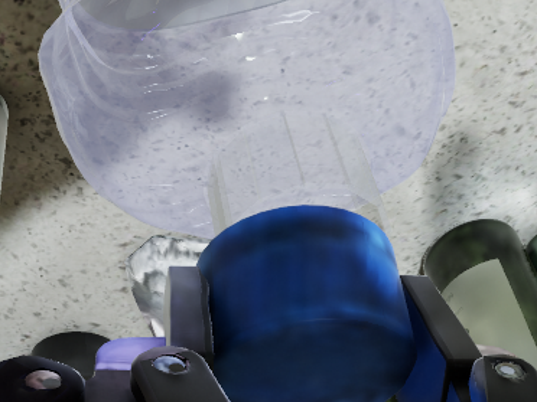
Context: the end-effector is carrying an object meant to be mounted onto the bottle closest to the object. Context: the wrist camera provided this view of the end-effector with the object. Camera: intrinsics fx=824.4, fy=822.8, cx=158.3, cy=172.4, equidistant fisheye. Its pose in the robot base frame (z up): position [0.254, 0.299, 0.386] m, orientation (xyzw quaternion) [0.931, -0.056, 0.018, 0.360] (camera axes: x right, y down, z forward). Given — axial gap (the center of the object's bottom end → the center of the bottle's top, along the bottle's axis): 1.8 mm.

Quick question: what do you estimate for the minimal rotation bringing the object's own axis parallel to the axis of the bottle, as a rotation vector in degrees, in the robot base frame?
[-4, 4, 0]
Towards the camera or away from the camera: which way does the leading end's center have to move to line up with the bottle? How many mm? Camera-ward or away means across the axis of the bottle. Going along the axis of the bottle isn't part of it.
3 mm towards
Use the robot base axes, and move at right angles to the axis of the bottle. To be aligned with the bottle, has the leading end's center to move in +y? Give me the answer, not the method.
Yes
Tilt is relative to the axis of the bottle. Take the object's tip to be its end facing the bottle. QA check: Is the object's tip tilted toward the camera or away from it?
The tip is tilted 3° toward the camera.
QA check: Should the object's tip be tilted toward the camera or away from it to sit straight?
The tip should be tilted 3° away from the camera.
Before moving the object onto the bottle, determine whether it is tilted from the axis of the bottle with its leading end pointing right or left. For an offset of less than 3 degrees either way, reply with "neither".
Right
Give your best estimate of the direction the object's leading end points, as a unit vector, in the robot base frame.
[0.07, 0.07, -0.99]
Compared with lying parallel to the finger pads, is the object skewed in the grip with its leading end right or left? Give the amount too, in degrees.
2 degrees left
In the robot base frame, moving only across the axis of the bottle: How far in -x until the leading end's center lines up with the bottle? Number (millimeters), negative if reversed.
-3
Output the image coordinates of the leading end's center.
[294, 268]
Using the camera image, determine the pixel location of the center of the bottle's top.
[306, 247]
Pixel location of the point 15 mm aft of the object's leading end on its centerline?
[302, 329]
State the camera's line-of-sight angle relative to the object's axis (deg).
54
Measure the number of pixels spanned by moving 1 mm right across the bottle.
4.9
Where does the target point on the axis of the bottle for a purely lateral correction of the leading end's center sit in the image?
[308, 253]
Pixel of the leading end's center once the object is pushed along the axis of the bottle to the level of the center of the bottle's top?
[292, 261]
